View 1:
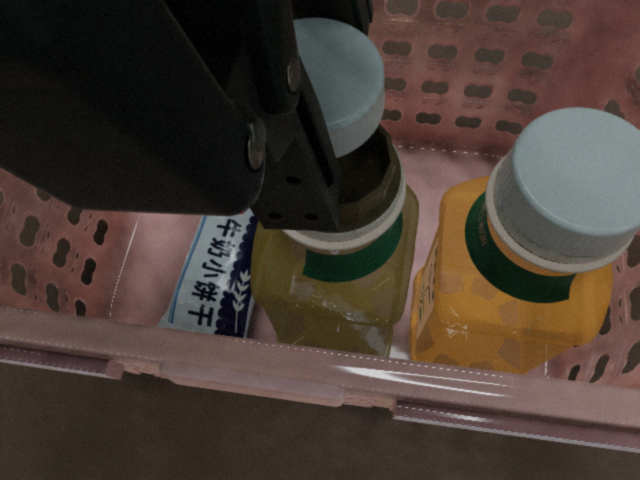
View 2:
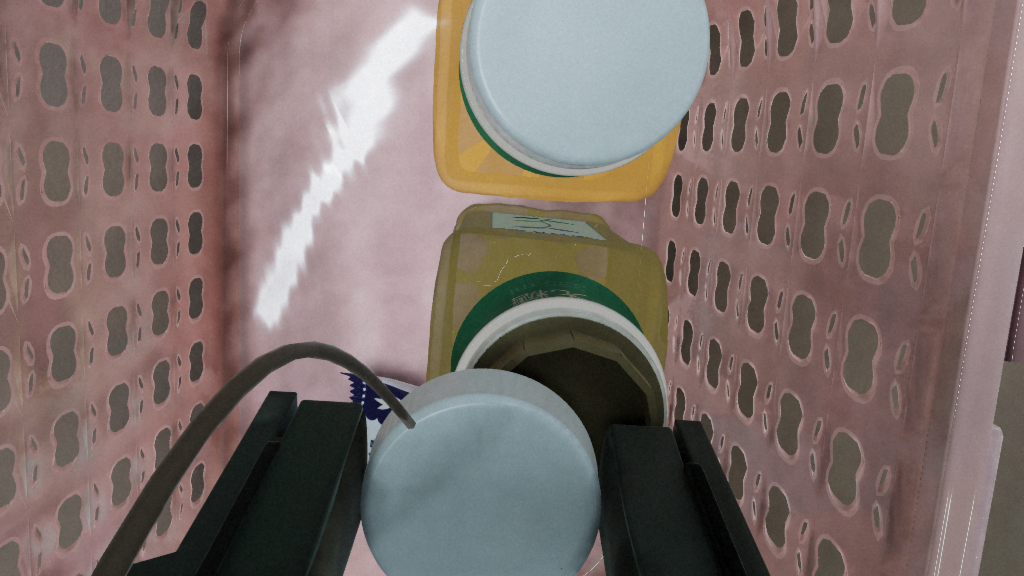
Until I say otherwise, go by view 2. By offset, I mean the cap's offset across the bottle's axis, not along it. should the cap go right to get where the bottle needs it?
yes

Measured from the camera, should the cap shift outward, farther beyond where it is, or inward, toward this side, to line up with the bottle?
Inward
